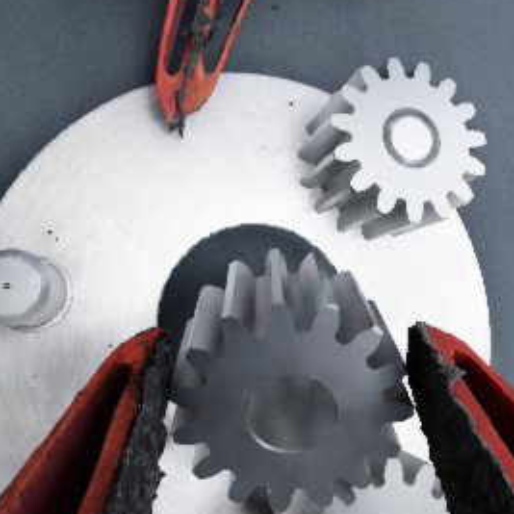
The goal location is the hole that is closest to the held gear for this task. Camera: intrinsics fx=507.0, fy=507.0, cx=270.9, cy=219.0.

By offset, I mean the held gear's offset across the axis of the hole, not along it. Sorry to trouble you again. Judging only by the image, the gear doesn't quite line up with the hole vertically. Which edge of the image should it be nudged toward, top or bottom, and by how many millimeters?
Top, 4 mm
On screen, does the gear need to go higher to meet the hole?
Yes
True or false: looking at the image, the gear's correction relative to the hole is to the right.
False
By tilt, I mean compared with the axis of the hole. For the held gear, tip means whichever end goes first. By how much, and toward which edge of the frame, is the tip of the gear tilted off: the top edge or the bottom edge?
28° toward the top edge
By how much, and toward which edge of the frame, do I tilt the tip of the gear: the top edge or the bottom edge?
28° toward the bottom edge
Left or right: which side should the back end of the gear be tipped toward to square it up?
Right
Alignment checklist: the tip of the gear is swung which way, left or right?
right
